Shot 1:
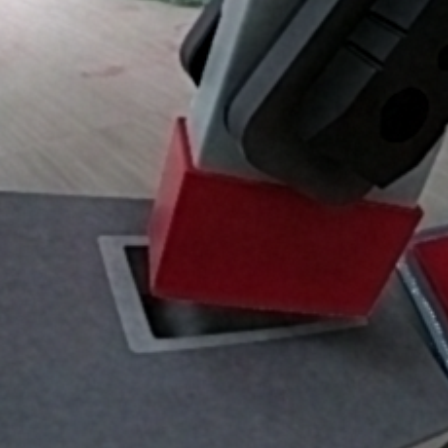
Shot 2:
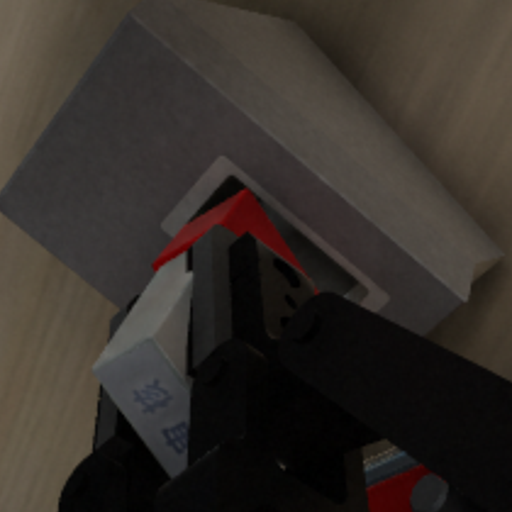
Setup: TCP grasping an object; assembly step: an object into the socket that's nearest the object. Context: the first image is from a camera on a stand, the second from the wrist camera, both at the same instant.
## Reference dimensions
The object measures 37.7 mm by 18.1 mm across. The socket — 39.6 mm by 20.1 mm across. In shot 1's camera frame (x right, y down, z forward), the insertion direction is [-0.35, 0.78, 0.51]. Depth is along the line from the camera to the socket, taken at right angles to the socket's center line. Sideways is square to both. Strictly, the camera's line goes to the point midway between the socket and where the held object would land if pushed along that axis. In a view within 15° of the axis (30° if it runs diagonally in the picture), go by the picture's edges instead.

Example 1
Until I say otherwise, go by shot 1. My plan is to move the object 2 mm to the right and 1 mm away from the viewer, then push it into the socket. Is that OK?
No. That move goes the wrong way. Tilt the object's tail end 7° to the right and 4° toward the viewer, pivoting on its leading end. Twist it 16° anticlockwise, as seen from its tail end. Move the object 2 mm to the left and 1 mm away from the viewer. Then guide it straight in.
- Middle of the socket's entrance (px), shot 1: (240, 285)
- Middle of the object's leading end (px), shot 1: (257, 274)
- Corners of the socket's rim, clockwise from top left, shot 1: (121, 244), (303, 243), (349, 318), (153, 339)
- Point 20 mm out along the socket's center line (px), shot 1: (288, 201)
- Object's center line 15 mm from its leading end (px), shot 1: (286, 201)
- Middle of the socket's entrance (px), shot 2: (273, 261)
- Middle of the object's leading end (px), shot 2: (263, 278)
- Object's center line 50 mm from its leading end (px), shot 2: (203, 389)
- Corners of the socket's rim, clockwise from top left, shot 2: (230, 172), (371, 291), (313, 344), (178, 232)
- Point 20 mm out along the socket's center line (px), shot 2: (248, 308)
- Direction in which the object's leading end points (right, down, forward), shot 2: [0.22, -0.37, 0.90]
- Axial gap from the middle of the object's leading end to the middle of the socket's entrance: 5 mm
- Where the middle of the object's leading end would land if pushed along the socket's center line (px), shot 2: (269, 267)
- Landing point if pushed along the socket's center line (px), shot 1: (246, 293)
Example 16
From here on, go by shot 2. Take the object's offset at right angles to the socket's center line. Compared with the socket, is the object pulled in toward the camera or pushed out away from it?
Pushed out
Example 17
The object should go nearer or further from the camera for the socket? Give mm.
Nearer, 2 mm.
